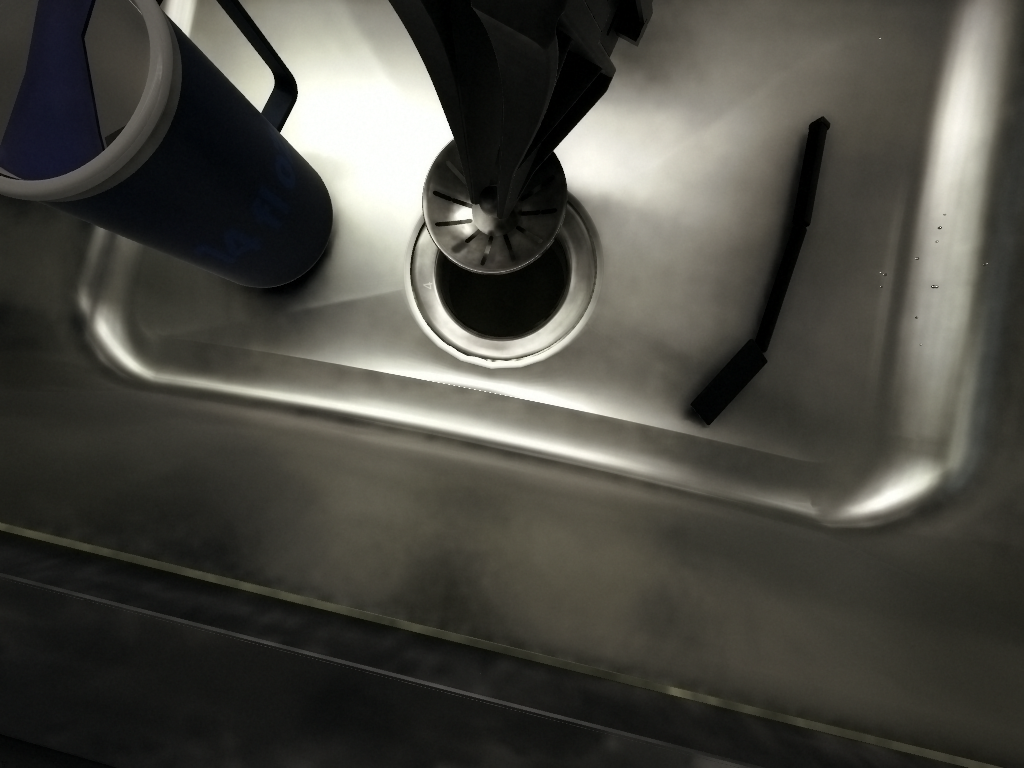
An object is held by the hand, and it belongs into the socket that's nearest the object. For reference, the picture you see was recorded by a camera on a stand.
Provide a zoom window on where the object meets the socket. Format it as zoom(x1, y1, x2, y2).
zoom(230, 0, 680, 450)
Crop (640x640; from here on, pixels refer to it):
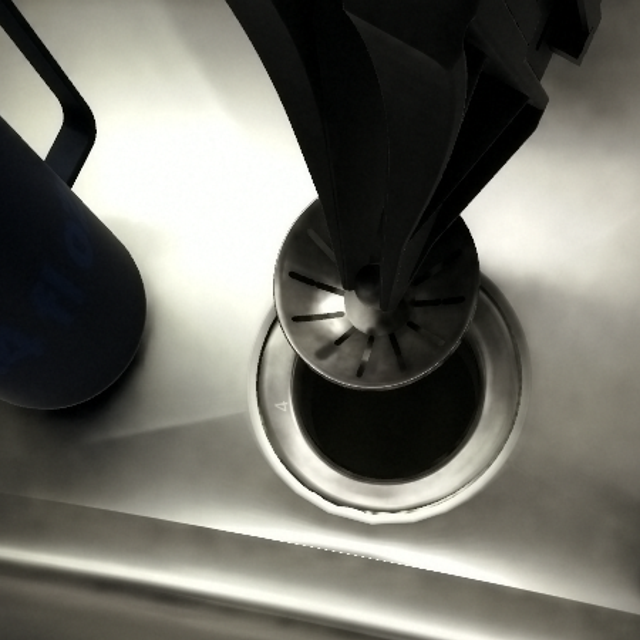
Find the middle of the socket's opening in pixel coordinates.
x=386, y=381
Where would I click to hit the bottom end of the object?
x=380, y=302
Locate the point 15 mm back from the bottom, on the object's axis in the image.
x=374, y=285
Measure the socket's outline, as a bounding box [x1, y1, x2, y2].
[251, 246, 526, 517]
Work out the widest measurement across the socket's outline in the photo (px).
276 px
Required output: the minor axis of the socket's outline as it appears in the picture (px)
268 px
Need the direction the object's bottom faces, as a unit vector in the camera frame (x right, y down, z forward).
[0.10, -0.04, 0.99]
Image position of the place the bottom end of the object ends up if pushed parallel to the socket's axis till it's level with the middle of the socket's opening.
x=381, y=309
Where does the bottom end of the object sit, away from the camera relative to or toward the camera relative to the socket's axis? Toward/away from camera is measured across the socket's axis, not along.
Away
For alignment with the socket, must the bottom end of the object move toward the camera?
Yes
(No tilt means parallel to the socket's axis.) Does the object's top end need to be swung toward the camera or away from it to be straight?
The top end needs to be swung away from the camera.
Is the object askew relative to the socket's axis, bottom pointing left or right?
Right
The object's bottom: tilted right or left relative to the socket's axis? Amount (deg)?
Right, 3 deg
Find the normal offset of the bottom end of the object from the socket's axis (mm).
32.1 mm
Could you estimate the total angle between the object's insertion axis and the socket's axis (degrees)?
4 deg
